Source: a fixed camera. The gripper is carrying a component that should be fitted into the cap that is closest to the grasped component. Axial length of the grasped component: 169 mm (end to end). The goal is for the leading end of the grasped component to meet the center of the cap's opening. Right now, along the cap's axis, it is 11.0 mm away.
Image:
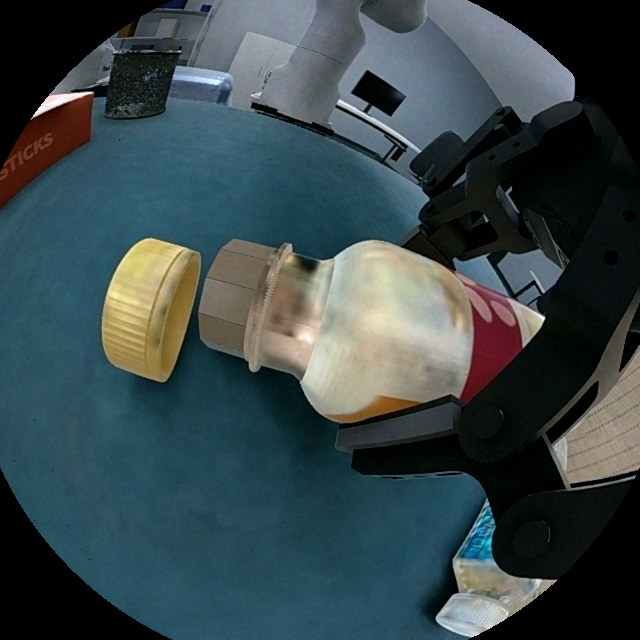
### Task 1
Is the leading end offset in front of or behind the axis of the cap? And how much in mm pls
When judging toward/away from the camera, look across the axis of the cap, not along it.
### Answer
Behind, 1.9 mm

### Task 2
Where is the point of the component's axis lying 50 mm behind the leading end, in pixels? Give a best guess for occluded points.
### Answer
(379,335)

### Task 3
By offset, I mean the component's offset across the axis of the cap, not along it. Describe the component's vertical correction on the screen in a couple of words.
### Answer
Move it down

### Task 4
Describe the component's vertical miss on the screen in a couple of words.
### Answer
Too far up

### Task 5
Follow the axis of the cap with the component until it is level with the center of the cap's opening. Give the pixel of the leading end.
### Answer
(191,283)

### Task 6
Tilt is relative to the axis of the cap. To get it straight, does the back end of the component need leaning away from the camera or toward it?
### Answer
Away from the camera

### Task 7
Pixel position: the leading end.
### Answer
(224,293)

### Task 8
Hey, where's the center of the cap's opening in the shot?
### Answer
(180,317)
